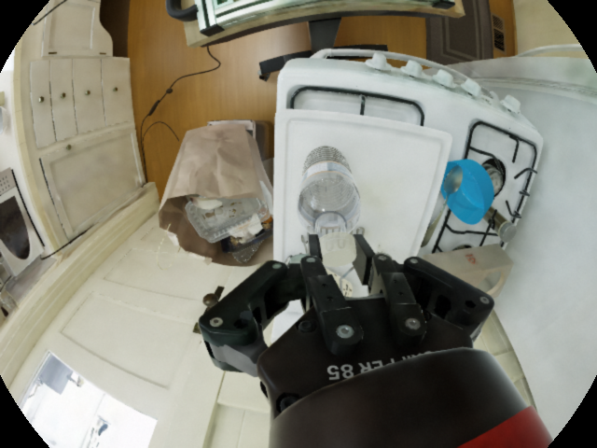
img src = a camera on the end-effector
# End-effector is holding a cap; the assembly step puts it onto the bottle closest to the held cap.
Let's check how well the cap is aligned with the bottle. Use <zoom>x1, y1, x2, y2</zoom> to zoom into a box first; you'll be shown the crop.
<zoom>280, 180, 380, 280</zoom>
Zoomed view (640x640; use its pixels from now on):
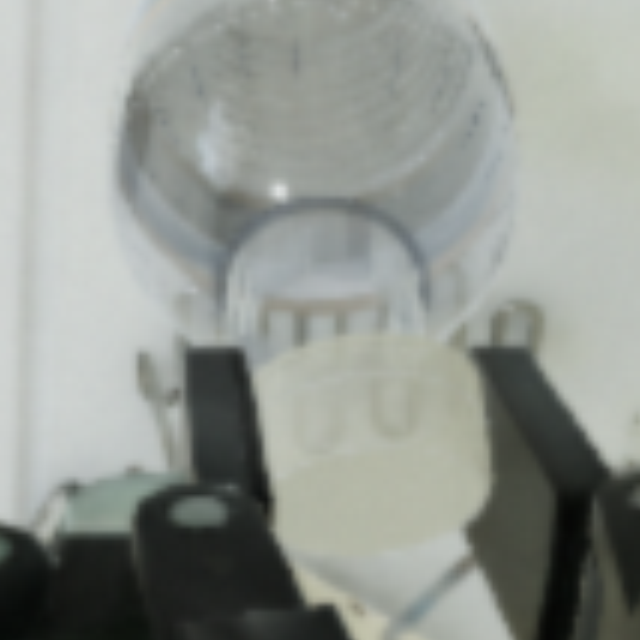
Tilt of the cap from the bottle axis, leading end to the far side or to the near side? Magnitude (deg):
23 degrees to the near side
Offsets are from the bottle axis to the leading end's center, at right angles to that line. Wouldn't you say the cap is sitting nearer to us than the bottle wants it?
Yes
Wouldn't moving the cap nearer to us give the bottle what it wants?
No
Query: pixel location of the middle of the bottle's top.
[325, 340]
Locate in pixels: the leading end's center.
[359, 402]
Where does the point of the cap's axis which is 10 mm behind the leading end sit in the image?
[368, 480]
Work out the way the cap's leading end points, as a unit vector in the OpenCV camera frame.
[-0.01, -0.80, 0.60]
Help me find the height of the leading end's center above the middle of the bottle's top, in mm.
17.6
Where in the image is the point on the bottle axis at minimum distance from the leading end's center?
[329, 425]
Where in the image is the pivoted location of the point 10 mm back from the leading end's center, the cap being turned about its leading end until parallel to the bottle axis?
[363, 456]
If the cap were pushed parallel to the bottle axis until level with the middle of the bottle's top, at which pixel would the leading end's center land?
[352, 318]
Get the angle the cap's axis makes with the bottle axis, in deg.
23
